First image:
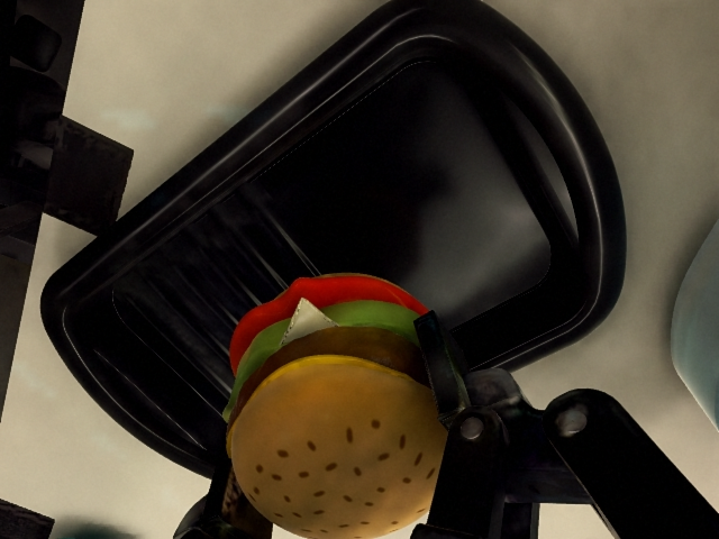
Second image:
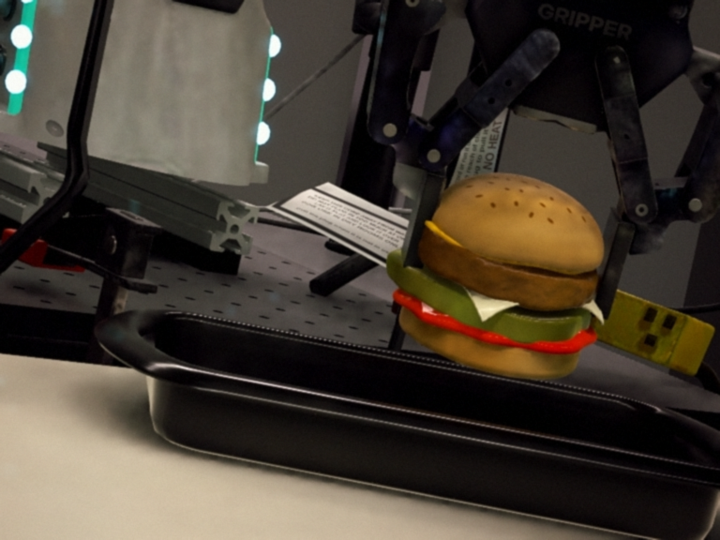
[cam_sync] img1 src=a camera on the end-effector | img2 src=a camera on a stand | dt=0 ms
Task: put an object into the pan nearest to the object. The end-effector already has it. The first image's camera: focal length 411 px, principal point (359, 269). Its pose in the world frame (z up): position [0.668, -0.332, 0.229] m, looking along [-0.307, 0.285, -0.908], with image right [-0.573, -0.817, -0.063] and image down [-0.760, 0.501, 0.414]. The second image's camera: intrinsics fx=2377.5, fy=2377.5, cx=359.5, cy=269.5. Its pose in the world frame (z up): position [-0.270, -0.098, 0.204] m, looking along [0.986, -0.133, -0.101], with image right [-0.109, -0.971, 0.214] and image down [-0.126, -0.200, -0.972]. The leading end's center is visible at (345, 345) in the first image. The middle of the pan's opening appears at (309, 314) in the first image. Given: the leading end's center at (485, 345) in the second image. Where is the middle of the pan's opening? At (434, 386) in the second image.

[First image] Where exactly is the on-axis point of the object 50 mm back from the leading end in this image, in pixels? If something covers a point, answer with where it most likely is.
(350, 468)
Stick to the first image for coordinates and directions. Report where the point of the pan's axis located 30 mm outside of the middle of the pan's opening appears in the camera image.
(295, 356)
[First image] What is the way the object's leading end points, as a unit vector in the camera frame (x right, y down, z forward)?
[-0.05, -0.54, 0.84]
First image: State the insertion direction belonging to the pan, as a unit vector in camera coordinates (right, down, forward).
[0.06, -0.41, 0.91]
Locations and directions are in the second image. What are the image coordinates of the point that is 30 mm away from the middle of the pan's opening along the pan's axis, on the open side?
(451, 310)
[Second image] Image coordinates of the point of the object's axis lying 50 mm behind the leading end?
(520, 221)
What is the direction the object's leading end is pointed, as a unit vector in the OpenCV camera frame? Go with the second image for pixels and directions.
[-0.24, 0.93, 0.28]
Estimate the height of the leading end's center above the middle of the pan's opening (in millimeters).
21 mm
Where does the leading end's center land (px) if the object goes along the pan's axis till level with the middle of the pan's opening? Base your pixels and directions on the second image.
(473, 398)
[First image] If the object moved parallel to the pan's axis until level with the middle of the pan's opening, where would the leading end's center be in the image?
(350, 317)
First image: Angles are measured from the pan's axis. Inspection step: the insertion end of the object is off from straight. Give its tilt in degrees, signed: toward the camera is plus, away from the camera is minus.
6°
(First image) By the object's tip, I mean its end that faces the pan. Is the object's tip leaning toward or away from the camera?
It's leaning toward the camera.
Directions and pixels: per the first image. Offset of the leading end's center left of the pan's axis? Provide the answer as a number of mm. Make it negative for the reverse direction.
-17
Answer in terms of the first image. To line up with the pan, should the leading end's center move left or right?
Left
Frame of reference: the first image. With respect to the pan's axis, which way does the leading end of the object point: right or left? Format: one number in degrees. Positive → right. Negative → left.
-8
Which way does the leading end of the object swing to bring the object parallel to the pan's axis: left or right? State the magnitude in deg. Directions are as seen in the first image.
Right, 8 degrees
